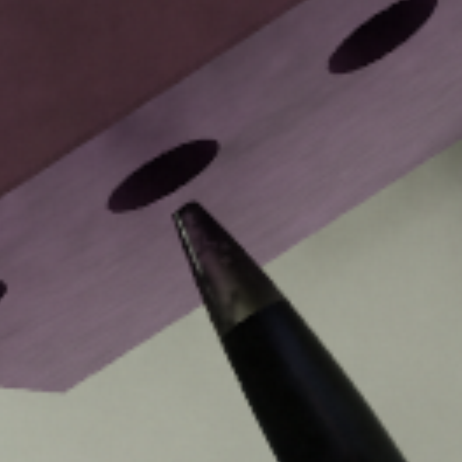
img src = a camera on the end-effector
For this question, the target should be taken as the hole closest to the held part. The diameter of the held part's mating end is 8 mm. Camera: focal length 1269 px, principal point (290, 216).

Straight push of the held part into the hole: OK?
No. Shift the held part 4.7 mm closer to the camera. Then guide it straight in.
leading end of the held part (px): (185, 209)
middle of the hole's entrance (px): (163, 176)
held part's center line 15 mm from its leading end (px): (257, 326)
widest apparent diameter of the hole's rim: 128 px
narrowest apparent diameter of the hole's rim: 39 px
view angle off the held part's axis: 73 deg
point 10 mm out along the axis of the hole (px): (212, 256)
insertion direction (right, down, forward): [-0.52, -0.83, 0.23]
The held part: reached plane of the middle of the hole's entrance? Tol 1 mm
no
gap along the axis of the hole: 2.9 mm
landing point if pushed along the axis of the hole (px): (171, 187)
